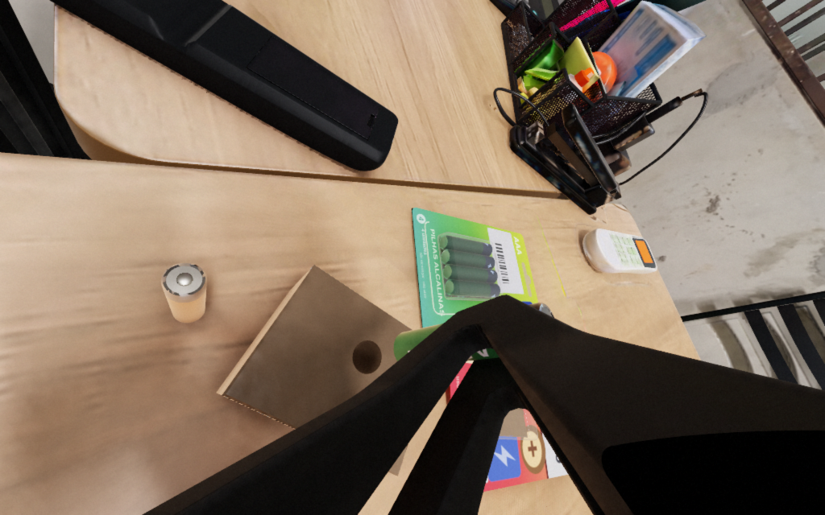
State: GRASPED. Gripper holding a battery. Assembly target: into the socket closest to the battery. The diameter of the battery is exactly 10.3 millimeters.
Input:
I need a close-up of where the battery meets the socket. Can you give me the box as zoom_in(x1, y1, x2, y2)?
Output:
zoom_in(320, 280, 450, 410)
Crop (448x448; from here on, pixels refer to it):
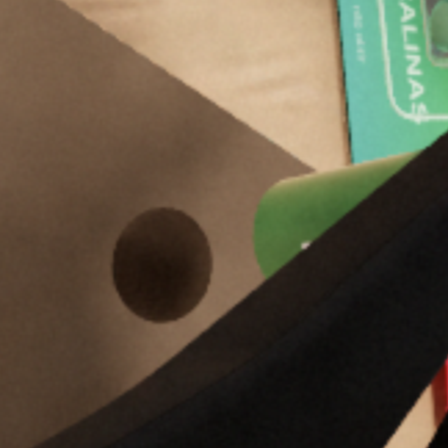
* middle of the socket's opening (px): [163, 264]
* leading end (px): [291, 239]
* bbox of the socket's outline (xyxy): [112, 207, 211, 322]
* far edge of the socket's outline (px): [211, 255]
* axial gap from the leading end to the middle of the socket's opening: 26 mm
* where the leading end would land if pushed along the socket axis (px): [162, 262]

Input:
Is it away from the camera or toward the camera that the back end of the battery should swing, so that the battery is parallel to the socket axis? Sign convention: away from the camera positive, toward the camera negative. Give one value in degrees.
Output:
-12.5

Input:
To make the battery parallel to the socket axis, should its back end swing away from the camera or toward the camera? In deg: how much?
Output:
toward, 12.5°

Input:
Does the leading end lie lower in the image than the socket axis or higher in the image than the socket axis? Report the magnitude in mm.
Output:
0 mm
